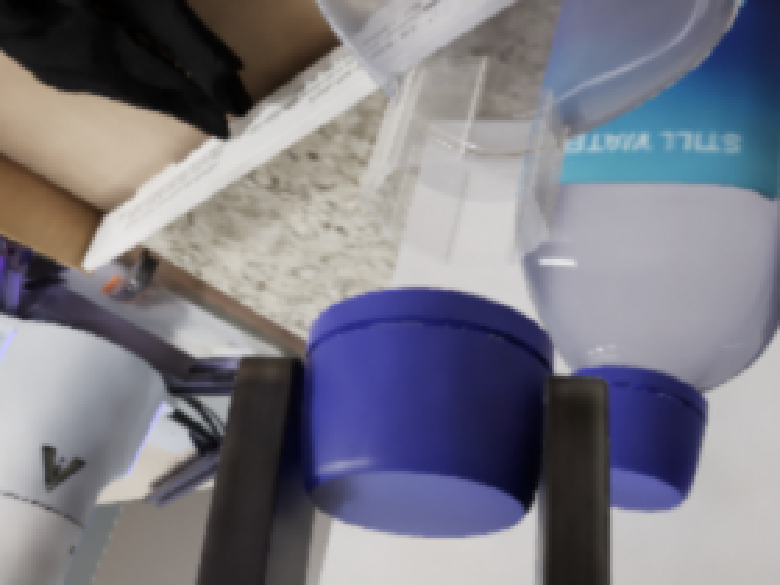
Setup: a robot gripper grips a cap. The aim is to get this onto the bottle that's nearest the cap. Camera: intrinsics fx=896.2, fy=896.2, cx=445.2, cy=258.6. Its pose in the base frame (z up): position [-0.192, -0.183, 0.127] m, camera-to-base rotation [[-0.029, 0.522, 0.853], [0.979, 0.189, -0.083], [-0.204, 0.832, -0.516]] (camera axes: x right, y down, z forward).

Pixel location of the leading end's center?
[431, 343]
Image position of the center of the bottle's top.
[454, 216]
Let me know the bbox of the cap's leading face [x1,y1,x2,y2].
[309, 281, 554, 393]
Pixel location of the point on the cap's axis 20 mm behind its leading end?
[418, 495]
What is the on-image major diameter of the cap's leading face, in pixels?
246 px
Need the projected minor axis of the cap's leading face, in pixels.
110 px
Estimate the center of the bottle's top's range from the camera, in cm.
12.1 cm
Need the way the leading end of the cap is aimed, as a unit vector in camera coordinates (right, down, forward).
[0.07, -0.84, 0.53]
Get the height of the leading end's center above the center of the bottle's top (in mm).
16.7 mm
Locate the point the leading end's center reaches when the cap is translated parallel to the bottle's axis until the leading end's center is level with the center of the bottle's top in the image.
[457, 238]
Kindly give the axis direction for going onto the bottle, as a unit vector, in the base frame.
[0.00, 0.00, -1.00]
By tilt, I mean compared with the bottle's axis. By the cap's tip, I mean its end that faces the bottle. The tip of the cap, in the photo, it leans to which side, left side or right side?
left
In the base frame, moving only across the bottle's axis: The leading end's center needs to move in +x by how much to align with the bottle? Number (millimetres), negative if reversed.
-5.1
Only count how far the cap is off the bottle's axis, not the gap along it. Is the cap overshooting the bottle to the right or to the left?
right
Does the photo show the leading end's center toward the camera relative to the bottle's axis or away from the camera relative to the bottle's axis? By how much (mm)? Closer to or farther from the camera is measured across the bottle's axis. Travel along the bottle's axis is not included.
away, 5.1 mm
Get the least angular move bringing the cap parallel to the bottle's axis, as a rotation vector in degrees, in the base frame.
[8, 1, 0]
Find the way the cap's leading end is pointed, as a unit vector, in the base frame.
[0.01, -0.14, -0.99]
